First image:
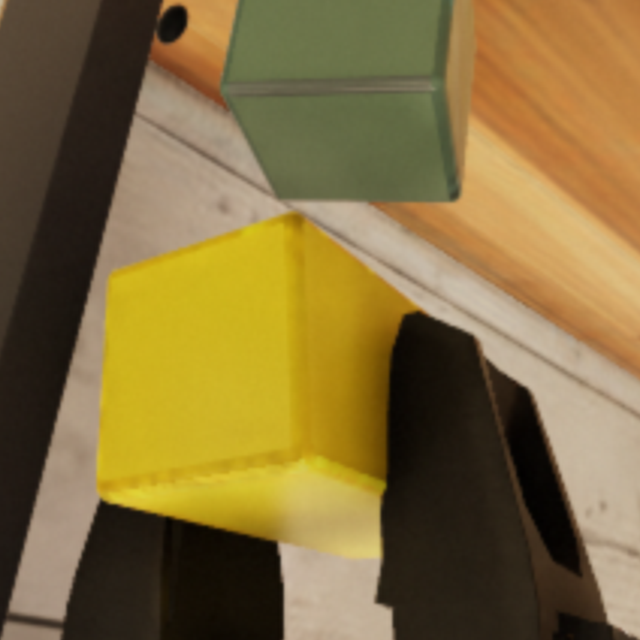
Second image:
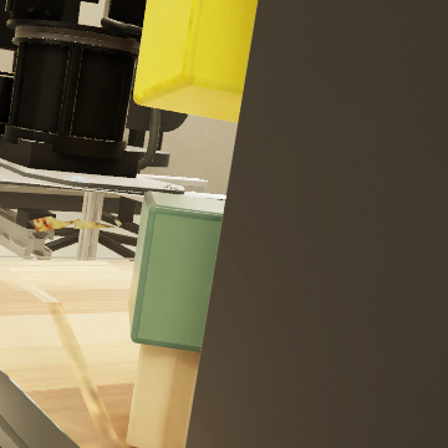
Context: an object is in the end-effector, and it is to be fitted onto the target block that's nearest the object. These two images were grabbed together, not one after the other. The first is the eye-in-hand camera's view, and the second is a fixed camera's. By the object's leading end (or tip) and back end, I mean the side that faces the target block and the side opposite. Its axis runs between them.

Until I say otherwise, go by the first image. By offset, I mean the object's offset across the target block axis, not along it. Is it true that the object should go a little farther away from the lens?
No
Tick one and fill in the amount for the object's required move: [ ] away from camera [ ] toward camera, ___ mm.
Toward camera, 12.3 mm
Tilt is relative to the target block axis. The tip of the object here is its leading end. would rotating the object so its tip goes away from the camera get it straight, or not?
no
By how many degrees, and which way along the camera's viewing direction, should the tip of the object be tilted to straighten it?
3° toward the camera
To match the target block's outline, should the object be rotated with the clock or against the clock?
with
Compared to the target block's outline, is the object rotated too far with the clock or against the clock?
against
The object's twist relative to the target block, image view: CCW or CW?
CCW
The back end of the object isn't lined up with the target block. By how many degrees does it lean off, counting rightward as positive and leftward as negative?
+10°
